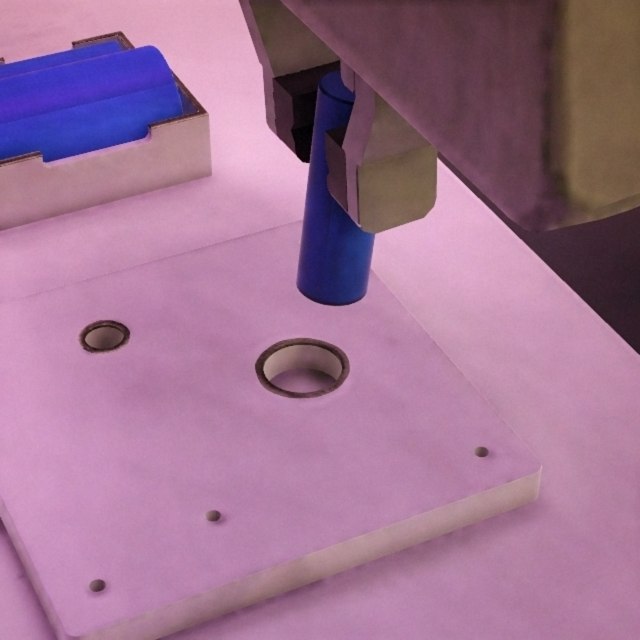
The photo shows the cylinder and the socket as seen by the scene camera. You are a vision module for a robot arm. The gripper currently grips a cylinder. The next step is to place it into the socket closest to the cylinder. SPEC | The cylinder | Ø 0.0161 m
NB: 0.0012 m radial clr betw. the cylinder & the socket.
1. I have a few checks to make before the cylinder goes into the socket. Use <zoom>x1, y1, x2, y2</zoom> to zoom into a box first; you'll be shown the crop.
<zoom>180, 140, 520, 480</zoom>
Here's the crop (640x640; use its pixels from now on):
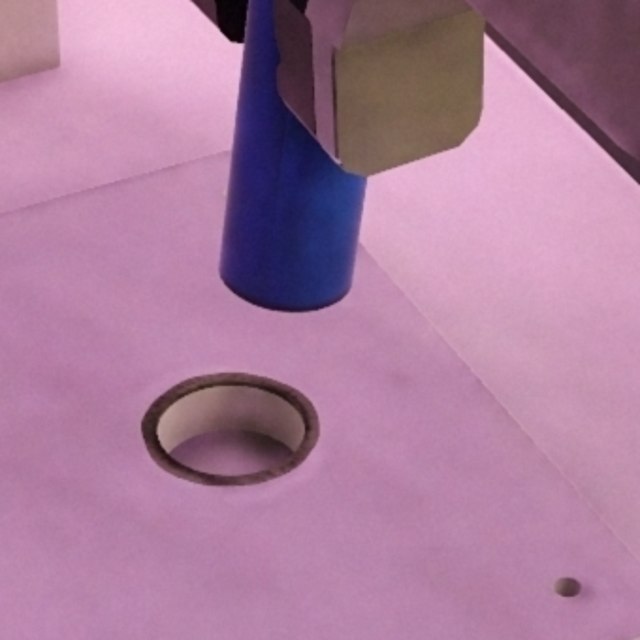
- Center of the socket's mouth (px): (231, 427)
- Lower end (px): (285, 277)
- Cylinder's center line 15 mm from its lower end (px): (299, 168)
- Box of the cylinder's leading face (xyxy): [218, 240, 351, 315]
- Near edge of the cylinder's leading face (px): (286, 315)
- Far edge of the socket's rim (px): (231, 380)
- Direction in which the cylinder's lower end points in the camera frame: [-0.10, 0.82, 0.56]
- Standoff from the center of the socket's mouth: 29.5 mm
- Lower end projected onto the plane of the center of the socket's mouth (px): (285, 468)
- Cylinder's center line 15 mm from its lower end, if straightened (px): (285, 172)
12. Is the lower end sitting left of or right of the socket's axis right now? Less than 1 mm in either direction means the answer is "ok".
Right
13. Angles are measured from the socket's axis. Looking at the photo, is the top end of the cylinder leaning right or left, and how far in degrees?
Right, 6°
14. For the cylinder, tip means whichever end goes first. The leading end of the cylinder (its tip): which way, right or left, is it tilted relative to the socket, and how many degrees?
Left, 6°
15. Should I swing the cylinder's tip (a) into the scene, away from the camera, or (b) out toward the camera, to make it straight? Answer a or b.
a
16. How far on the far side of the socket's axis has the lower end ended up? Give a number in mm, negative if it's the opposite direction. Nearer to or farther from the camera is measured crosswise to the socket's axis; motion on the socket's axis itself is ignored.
-8.1
